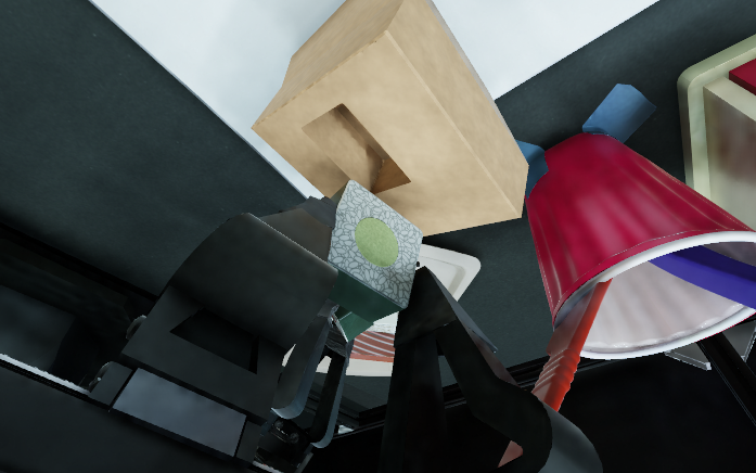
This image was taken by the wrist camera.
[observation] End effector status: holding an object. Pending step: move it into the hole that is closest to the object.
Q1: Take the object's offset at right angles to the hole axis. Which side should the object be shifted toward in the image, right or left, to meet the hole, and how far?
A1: Left, 15.8 mm
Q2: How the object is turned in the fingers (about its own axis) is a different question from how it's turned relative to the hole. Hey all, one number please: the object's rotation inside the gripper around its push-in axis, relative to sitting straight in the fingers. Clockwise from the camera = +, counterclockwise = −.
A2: -1.9°
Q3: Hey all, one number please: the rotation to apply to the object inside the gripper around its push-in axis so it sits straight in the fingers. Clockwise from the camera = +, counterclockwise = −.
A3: 1.9°
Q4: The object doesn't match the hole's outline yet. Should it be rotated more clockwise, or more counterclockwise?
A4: It should be rotated more clockwise.
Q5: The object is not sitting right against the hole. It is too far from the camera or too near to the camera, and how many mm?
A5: Too far from the camera, by 14.0 mm.
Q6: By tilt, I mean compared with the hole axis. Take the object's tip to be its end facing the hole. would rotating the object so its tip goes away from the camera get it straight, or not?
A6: no
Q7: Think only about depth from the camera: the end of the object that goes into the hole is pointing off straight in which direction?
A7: Away from the camera
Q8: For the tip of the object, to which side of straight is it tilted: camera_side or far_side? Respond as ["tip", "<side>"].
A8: ["tip", "far_side"]
